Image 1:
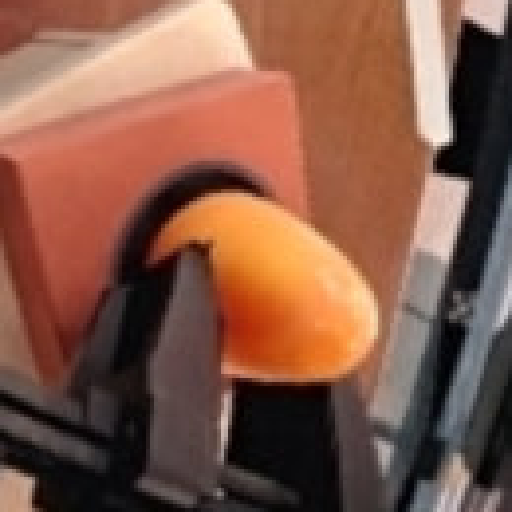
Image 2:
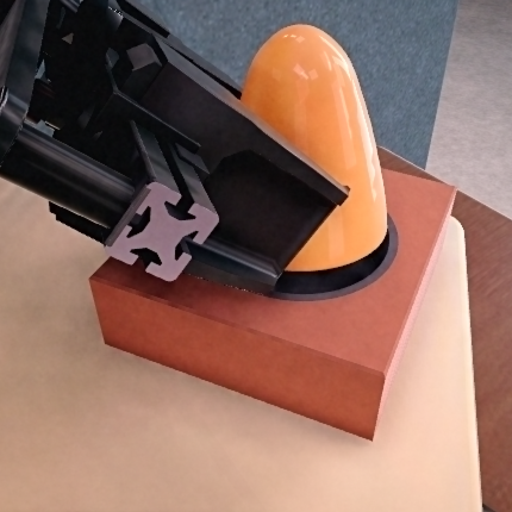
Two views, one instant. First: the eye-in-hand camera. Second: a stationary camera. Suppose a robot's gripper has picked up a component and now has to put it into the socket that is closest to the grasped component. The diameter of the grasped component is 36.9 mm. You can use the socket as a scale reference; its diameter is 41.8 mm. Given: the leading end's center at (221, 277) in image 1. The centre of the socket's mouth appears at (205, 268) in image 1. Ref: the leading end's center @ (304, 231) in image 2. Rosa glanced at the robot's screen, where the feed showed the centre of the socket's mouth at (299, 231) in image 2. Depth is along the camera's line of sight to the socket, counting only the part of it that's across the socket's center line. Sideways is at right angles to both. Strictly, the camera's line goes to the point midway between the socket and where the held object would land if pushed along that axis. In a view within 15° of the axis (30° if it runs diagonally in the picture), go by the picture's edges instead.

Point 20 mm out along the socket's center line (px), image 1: (266, 296)
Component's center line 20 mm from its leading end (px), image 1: (273, 300)
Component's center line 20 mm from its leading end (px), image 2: (302, 149)
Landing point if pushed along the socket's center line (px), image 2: (304, 239)
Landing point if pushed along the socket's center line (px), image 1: (214, 274)
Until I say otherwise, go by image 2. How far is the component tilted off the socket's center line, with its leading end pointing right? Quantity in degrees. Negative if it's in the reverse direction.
4
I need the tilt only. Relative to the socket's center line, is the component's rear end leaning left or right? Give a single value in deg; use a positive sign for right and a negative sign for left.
-4
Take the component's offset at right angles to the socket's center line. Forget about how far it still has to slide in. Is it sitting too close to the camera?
Yes
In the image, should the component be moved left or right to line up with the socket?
Left
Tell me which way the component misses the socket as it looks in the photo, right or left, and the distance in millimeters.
Right, 1.2 millimeters
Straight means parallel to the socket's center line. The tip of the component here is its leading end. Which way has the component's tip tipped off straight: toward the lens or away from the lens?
Toward the lens, by 8°.
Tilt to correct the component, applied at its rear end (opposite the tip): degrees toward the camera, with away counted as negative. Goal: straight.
8°
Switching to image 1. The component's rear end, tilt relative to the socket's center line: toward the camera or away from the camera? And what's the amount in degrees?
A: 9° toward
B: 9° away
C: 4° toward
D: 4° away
A
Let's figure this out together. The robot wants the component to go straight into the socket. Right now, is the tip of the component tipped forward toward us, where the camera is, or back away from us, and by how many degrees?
Back away from us, 9 degrees.
